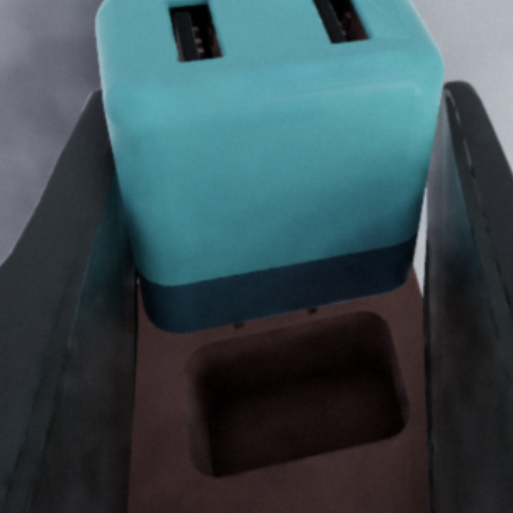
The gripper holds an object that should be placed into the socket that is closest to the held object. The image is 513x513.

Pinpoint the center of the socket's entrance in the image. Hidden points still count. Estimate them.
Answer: (294, 389)

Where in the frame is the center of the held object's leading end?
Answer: (273, 312)

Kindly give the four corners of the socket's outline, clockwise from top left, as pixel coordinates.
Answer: (181, 349), (383, 305), (416, 432), (192, 483)

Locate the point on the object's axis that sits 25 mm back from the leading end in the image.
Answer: (271, 215)

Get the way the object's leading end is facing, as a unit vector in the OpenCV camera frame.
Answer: [-0.06, 0.71, 0.70]

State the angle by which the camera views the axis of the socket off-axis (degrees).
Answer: 26

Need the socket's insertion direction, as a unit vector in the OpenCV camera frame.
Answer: [0.06, 0.64, 0.76]

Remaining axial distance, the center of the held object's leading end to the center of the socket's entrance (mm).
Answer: 30 mm

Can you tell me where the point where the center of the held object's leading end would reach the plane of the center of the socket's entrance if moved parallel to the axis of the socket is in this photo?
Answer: (294, 388)

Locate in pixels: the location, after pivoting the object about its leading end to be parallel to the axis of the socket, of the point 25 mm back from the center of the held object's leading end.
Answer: (250, 228)

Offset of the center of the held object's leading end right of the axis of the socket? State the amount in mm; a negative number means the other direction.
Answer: 0

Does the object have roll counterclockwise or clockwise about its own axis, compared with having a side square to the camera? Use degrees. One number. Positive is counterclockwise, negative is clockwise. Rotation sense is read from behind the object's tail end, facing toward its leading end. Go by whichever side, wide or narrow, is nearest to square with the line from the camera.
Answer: 11

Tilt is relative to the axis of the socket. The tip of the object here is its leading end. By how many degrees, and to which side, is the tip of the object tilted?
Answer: 8° to the left

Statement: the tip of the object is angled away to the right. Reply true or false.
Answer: false

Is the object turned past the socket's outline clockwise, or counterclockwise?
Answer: counterclockwise

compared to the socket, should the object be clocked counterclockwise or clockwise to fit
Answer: clockwise

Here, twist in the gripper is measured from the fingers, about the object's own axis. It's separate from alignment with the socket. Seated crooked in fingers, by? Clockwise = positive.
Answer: -12°

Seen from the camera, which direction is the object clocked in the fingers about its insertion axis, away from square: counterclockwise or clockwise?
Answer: counterclockwise

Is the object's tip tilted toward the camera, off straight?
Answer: Yes.

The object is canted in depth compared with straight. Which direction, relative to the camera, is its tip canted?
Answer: Toward the camera

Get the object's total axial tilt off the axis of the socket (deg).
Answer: 9
